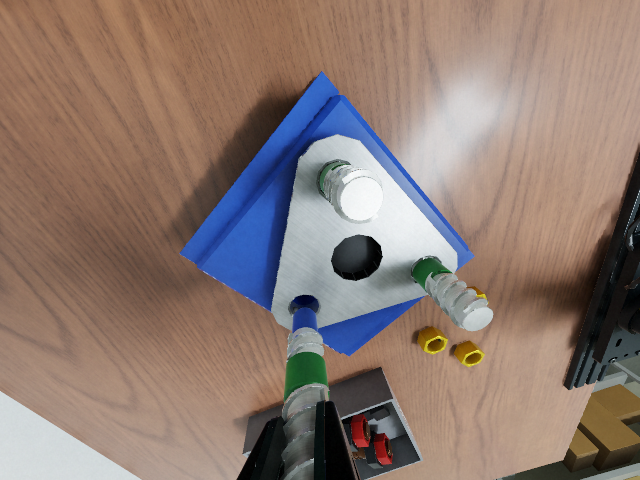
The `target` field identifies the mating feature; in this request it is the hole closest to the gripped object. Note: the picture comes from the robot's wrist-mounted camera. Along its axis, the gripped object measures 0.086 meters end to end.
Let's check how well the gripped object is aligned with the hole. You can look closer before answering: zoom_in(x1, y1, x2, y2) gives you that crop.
zoom_in(240, 270, 400, 430)
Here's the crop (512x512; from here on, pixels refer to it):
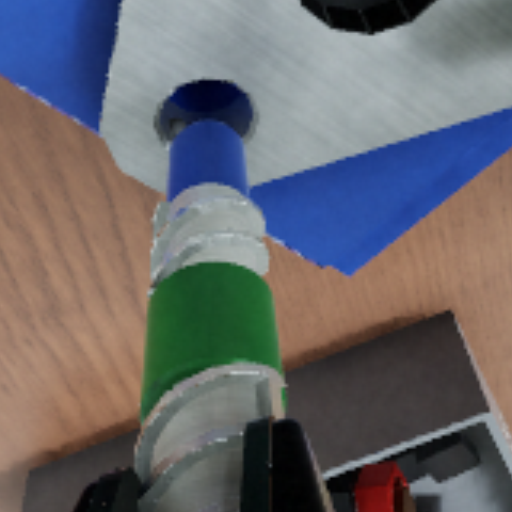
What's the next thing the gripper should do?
Swing the gripped object's back end 4° away from the camera, pivoting on its leading end. Then push it straight in.
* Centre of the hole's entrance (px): (206, 120)
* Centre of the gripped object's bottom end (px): (207, 144)
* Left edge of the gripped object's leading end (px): (173, 146)
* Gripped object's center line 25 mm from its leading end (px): (209, 238)
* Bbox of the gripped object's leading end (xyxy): [173, 116, 240, 171]
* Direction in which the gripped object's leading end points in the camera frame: [-0.08, -0.33, 0.94]
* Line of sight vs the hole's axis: 41°
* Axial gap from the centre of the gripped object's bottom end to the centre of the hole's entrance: 0.8 cm
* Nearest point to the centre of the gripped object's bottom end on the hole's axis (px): (208, 147)
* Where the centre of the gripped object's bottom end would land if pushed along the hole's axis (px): (205, 117)
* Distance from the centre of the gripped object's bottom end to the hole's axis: 0.1 cm
